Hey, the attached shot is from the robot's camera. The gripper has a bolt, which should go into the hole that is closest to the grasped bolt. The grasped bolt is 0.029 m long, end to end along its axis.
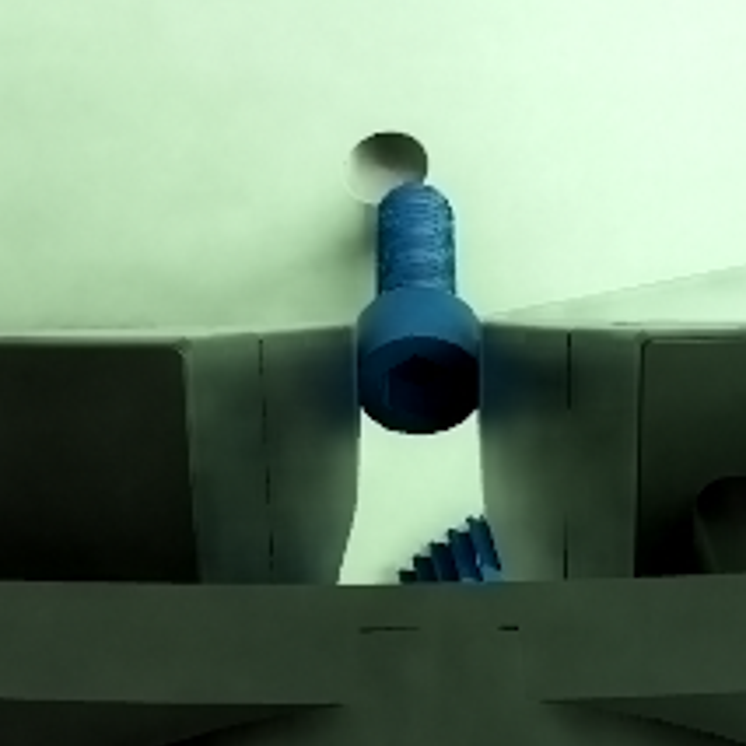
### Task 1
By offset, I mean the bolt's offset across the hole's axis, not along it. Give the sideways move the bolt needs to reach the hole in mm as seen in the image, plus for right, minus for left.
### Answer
-1 mm
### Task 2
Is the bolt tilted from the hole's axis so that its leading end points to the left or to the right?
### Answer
right
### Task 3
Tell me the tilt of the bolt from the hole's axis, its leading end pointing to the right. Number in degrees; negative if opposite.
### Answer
10
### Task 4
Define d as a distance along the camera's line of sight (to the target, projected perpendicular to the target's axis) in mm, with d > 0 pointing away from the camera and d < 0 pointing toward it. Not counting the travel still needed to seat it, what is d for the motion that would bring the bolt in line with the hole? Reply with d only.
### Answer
-5
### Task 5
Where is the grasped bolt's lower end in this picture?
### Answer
(415, 213)
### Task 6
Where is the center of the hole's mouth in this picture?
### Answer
(386, 169)
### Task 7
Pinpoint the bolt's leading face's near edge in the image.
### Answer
(405, 183)
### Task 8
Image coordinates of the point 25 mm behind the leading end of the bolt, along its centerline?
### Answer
(419, 363)
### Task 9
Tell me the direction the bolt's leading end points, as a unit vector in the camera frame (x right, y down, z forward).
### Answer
[-0.06, -0.51, 0.86]
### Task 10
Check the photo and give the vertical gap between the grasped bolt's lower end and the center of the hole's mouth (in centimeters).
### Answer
0.3 cm
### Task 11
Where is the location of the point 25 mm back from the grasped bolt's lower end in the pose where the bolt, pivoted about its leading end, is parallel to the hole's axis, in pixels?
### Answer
(463, 357)
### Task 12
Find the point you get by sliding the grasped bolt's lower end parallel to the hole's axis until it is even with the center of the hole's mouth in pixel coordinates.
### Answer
(411, 201)
